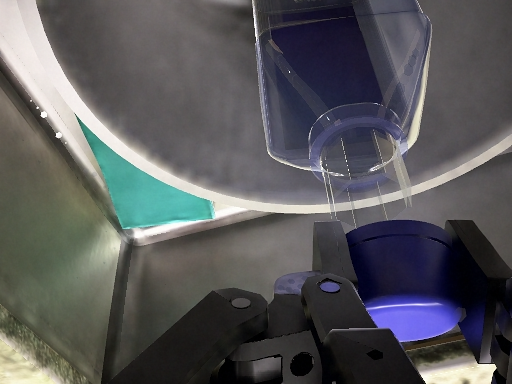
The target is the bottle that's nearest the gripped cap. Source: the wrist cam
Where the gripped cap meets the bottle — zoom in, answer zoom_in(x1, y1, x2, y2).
zoom_in(262, 110, 512, 360)
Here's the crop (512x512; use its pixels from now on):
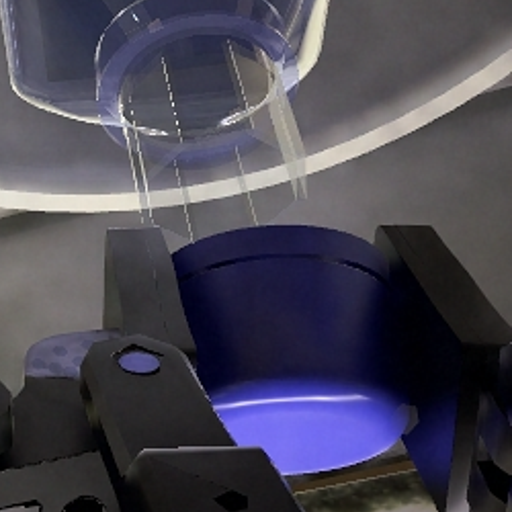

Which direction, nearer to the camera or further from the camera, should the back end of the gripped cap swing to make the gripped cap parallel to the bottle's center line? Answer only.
Nearer

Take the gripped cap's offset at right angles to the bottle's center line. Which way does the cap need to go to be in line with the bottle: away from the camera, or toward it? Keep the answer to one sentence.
It needs to go away from the camera.

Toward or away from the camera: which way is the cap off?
Toward the camera

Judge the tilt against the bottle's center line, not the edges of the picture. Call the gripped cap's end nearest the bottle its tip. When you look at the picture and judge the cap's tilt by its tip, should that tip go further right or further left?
The tip should go further left.
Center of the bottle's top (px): (222, 191)
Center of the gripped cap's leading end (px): (267, 282)
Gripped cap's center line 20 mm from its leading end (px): (282, 424)
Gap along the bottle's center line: 19.0 mm
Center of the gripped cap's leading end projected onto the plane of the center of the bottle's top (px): (240, 179)
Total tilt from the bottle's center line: 12°
